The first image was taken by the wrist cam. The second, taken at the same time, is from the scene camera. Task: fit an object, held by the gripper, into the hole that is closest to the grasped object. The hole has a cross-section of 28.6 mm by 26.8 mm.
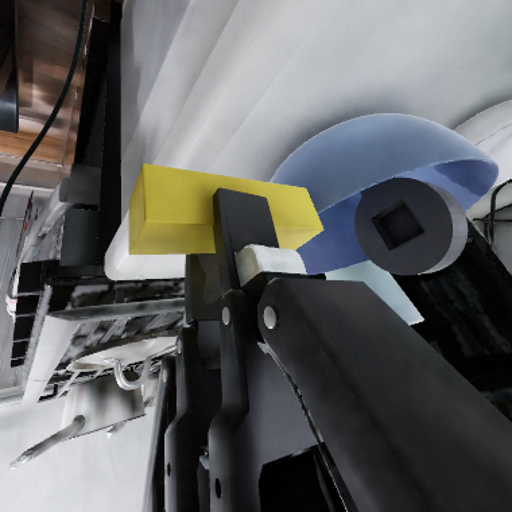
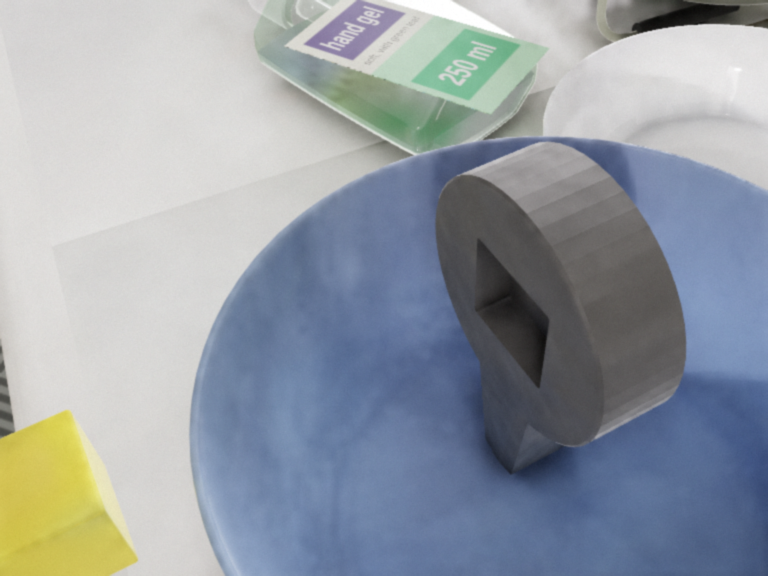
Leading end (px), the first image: [298, 220]
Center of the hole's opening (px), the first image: [395, 224]
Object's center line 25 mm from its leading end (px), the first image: [259, 218]
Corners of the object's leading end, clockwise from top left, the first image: [277, 213], [306, 187], [324, 229], [291, 253]
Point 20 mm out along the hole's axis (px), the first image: [379, 224]
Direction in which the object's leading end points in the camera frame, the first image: [0.85, 0.11, 0.52]
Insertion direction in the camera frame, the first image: [0.85, 0.10, 0.52]
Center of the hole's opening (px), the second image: [508, 313]
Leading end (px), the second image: [104, 485]
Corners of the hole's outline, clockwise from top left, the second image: [477, 236], [549, 318], [539, 390], [474, 309]
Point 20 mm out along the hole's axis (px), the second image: [434, 348]
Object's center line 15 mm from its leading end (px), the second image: [32, 519]
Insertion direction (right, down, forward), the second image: [0.88, -0.39, 0.28]
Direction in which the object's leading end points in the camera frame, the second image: [0.88, -0.39, 0.26]
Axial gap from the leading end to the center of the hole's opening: 96.2 mm
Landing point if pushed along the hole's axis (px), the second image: [501, 299]
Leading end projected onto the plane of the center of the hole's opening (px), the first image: [400, 225]
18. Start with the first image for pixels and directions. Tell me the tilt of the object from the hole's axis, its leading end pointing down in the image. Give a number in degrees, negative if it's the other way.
0.9
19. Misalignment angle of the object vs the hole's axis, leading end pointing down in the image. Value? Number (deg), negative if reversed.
0.9
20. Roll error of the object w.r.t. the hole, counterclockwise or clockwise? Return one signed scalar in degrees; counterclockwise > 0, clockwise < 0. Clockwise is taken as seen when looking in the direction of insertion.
-1.3
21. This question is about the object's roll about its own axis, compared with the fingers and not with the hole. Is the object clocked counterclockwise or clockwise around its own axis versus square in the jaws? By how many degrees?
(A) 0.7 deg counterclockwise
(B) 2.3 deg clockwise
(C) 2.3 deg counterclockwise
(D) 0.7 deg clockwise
B
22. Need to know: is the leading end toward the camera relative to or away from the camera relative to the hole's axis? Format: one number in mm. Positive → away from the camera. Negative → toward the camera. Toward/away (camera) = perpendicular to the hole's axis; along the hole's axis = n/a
-3.7
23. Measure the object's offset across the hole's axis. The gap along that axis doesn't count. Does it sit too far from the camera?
No.
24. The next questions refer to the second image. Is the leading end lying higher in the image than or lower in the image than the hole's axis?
Higher
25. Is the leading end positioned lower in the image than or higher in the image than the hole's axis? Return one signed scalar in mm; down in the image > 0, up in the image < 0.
-3.7
